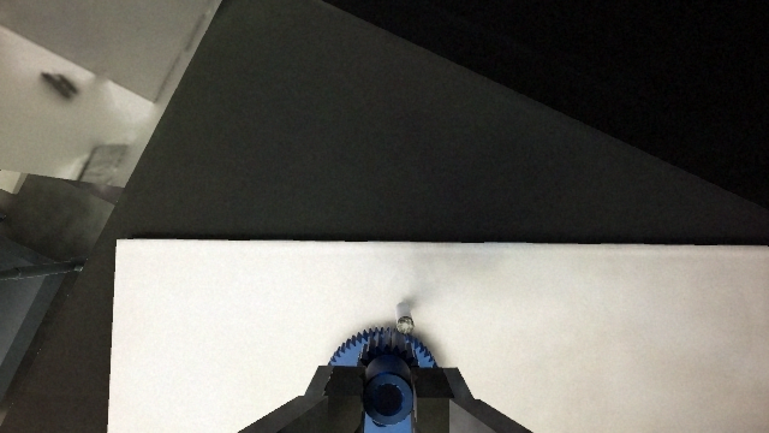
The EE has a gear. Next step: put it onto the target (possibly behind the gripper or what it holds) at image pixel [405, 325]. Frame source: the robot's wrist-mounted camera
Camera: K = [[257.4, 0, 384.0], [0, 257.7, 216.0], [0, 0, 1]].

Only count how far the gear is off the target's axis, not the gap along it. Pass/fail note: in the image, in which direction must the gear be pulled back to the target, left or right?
Right
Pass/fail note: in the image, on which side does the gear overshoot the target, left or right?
Left
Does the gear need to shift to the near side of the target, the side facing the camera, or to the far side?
near
